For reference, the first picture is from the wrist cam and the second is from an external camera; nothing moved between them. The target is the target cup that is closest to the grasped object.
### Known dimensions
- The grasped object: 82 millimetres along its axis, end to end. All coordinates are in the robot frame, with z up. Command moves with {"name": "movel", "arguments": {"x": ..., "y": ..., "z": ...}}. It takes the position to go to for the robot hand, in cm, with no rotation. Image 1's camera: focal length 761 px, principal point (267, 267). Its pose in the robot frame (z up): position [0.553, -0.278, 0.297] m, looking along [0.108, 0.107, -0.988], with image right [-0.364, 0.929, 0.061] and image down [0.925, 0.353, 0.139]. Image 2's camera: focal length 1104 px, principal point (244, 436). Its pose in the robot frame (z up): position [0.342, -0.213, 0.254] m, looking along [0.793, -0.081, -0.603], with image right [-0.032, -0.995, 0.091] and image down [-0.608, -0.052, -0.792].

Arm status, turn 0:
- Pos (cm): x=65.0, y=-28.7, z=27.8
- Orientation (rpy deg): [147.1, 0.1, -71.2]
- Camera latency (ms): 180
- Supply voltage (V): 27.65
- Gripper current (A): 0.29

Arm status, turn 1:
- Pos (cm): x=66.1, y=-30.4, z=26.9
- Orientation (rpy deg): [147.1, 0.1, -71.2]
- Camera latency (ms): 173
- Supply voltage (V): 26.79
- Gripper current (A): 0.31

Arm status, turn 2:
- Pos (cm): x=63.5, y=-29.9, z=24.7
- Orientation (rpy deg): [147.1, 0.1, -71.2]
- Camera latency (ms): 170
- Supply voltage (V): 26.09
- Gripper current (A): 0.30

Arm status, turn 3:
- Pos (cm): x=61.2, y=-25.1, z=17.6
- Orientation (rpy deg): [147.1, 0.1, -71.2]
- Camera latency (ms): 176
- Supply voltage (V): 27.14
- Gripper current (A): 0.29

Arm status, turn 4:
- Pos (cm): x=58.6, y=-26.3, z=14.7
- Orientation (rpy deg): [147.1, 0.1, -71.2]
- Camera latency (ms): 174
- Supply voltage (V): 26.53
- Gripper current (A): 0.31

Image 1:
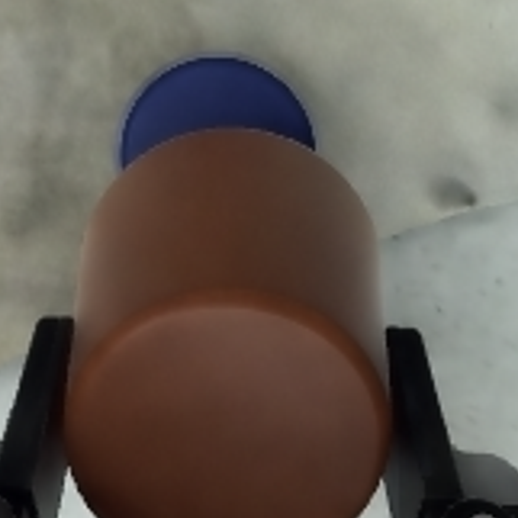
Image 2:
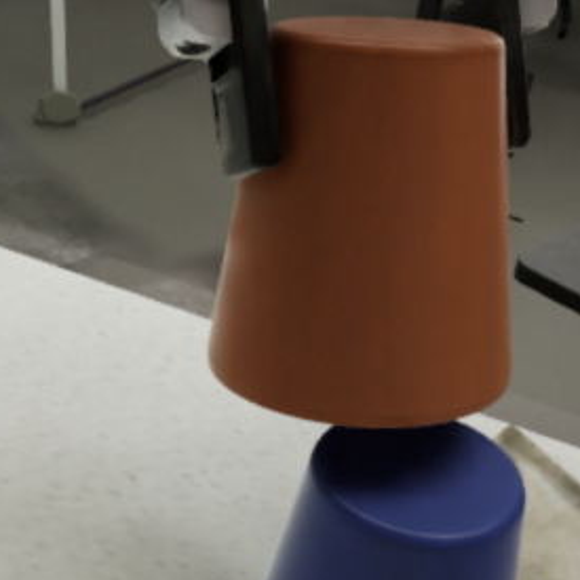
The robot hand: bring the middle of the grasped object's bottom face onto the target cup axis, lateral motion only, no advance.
{"name": "movel", "arguments": {"x": 55.8, "y": -27.7, "z": 14.7}}
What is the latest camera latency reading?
174 ms
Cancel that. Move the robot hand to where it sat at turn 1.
{"name": "movel", "arguments": {"x": 66.1, "y": -30.4, "z": 26.9}}
